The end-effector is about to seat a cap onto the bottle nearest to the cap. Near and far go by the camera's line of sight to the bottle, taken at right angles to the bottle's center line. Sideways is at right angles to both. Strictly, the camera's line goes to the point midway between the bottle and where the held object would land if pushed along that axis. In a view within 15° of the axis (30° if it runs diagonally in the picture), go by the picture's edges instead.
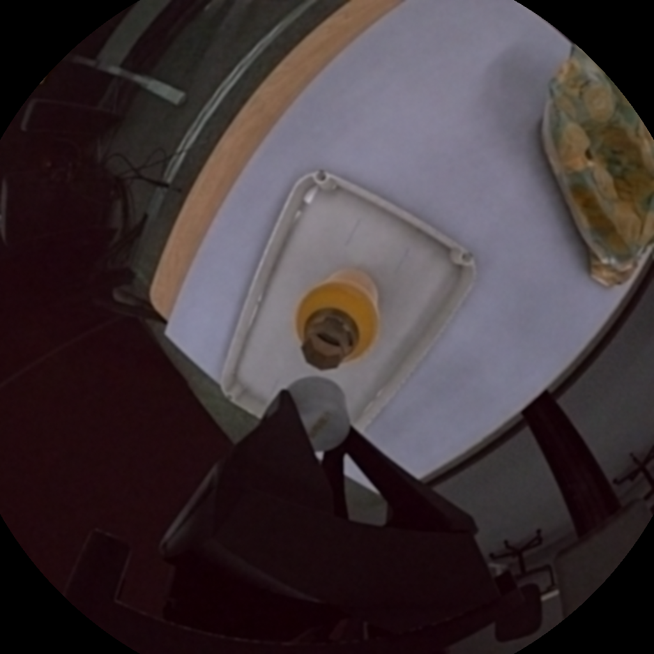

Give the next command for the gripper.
Tilt the cap's rear end 15° left and 8° farther from the camera, pivoting on its leading end. Move the cap 6.7 mm left and 11.0 mm closer to the camera. Then guide it straight on.
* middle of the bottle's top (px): (322, 351)
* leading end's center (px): (313, 403)
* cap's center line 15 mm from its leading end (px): (314, 423)
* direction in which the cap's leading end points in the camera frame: [-0.08, -0.34, 0.94]
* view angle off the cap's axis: 36°
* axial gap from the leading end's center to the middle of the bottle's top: 30.5 mm
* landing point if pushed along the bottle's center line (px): (326, 371)
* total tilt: 17°
